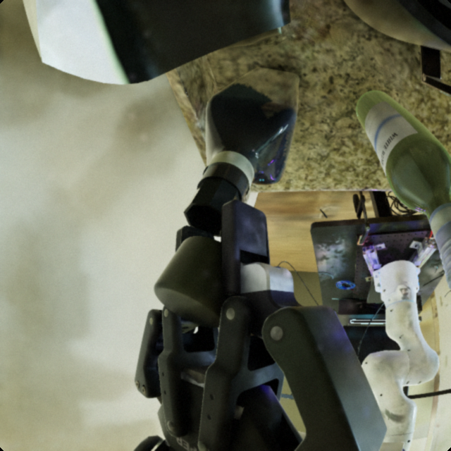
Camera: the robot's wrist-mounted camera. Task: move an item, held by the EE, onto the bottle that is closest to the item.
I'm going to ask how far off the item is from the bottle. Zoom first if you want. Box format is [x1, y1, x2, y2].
[120, 140, 320, 340]
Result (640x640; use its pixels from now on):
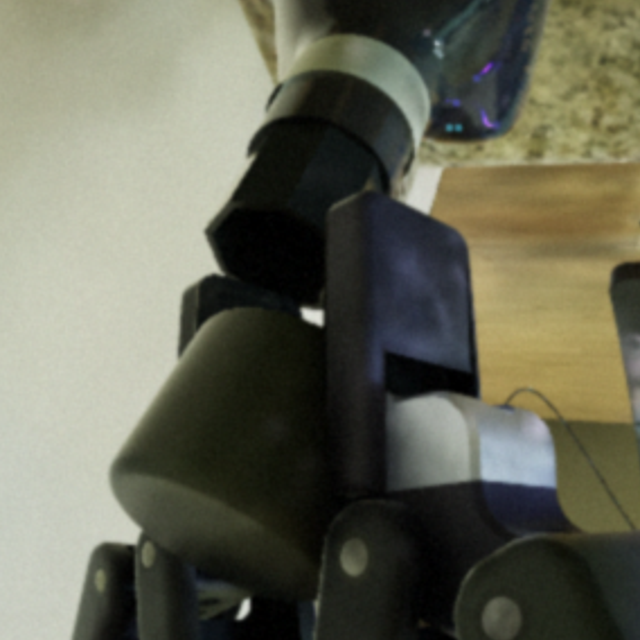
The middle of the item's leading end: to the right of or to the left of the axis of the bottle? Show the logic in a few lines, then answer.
Leading end at (296, 389), bottle at (276, 258)
Gap along the axis ≈ 23.9 mm
Pushed straight on, it lands at (346, 267)
Its miss has a component of 67.8 px to the right
Scale that way ≈ 6.08 px/mm
Offset = 67.8 / 6.08 = 11.2 mm
Answer: Right
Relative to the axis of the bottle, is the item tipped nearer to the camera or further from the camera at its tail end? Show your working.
Leading end at (296, 389)
20 mm back along its center line: (235, 506)
If it were straight, that would be at (245, 514)
The difference has a component of 2.8 px nearer to the camera
At about 2.31 px/mm, that's 2.8 / 2.31 = 1.2 mm
Its tail end leans asin(1.2 / 20) = 3° that way, so its leading end points further from the camera
Answer: Nearer
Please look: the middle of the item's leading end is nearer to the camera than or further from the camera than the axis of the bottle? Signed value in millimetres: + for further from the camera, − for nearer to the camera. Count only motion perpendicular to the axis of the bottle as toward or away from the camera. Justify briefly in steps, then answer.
Leading end at (296, 389), bottle at (276, 258)
Gap along the axis ≈ 23.9 mm
Pushed straight on, it lands at (346, 267)
Its miss has a component of 21.6 px nearer to the camera
Scale that way ≈ 3.76 px/mm
Offset = 21.6 / 3.76 = 5.7 mm
Answer: -5.7
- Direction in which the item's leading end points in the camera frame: [0.36, -0.65, 0.67]
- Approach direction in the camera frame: [0.30, -0.73, 0.62]
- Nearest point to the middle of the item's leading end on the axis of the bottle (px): (219, 374)
